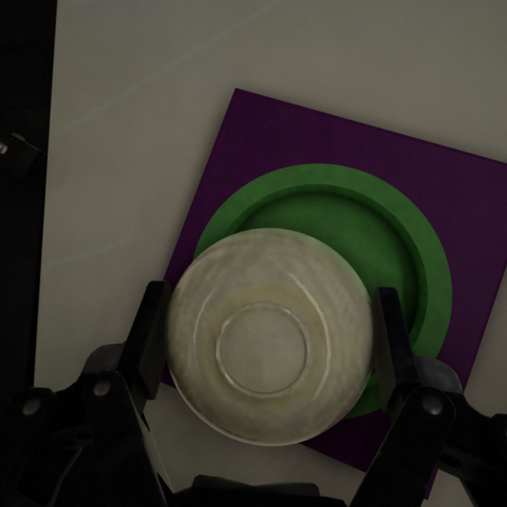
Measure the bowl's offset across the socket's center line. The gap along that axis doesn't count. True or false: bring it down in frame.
False
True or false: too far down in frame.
True
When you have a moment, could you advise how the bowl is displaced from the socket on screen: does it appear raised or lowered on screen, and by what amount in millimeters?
Lowered, 16.8 mm
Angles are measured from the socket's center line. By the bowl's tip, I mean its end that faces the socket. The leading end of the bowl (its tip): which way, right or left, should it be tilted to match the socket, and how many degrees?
Right, 3.4°
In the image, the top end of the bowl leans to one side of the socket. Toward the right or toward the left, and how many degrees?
Toward the right, 3.4°
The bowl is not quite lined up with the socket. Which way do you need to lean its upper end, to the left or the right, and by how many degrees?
To the left, 3.4°
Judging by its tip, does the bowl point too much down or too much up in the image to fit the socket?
up
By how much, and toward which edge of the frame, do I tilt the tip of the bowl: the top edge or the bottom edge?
2.1° toward the bottom edge
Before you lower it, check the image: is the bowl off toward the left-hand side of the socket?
Yes
